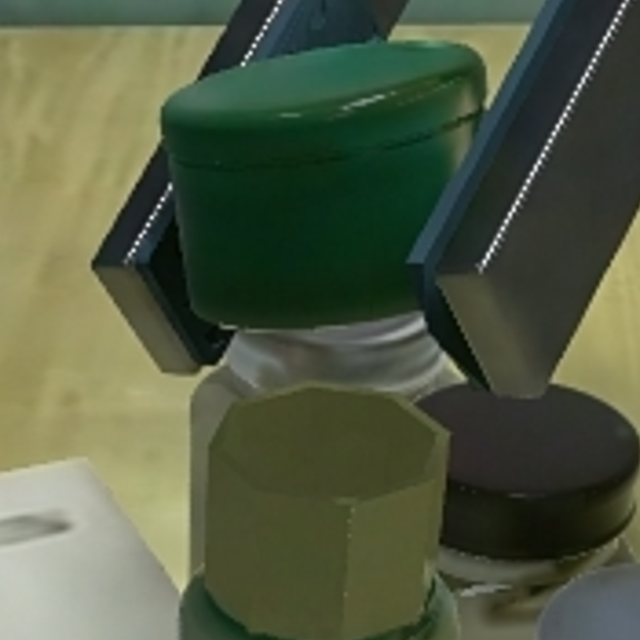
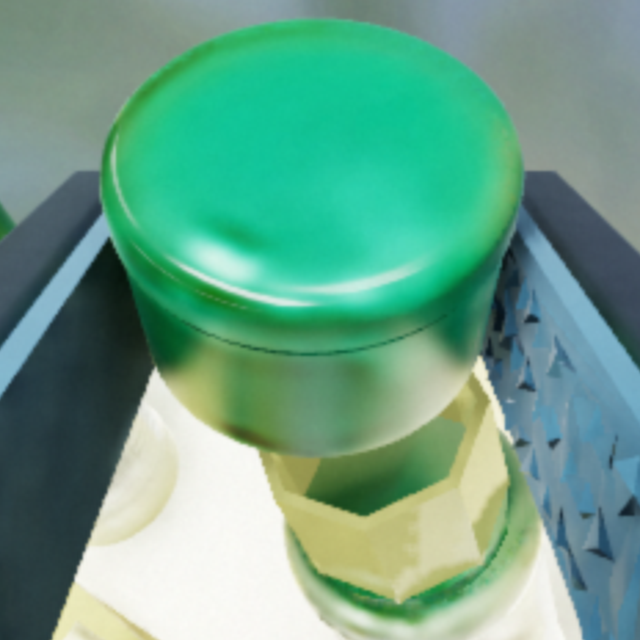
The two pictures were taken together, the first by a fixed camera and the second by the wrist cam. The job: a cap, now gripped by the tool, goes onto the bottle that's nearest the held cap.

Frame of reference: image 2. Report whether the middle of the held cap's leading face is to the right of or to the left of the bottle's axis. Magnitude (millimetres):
Left, 0.4 mm
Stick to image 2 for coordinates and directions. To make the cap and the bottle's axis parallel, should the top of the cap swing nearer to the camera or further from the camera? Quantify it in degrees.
Further, 8 degrees
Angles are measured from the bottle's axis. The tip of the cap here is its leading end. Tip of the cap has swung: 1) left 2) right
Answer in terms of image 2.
1
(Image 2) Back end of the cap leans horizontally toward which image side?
Right
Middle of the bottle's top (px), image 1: (329, 439)
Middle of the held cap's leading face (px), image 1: (342, 284)
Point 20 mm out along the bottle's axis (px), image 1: (340, 285)
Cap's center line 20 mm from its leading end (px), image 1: (321, 103)
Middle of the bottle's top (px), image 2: (364, 411)
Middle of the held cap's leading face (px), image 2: (314, 302)
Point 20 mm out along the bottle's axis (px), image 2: (320, 307)
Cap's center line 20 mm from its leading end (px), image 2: (310, 165)
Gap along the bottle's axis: 20.3 mm
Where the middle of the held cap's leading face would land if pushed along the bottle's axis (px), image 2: (360, 409)
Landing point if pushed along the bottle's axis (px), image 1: (331, 442)
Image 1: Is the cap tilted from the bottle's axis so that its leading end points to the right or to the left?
Right
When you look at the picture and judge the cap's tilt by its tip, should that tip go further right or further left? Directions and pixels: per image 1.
The tip should go further left.
